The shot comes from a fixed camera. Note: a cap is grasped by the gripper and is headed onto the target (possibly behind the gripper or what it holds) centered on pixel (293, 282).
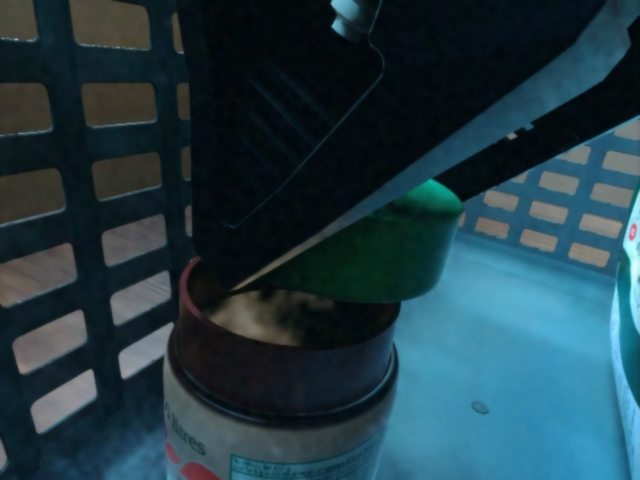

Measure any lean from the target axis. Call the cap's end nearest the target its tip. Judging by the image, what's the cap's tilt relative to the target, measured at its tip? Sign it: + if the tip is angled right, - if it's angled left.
-5°

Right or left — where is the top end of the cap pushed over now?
It is pushed over to the right.

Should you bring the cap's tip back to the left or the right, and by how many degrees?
The right, 5°

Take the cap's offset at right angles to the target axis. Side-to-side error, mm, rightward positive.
7.1 mm

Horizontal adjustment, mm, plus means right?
-7.1 mm

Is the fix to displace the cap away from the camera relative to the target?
No

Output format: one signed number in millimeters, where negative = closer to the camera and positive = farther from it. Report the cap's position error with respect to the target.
10.2
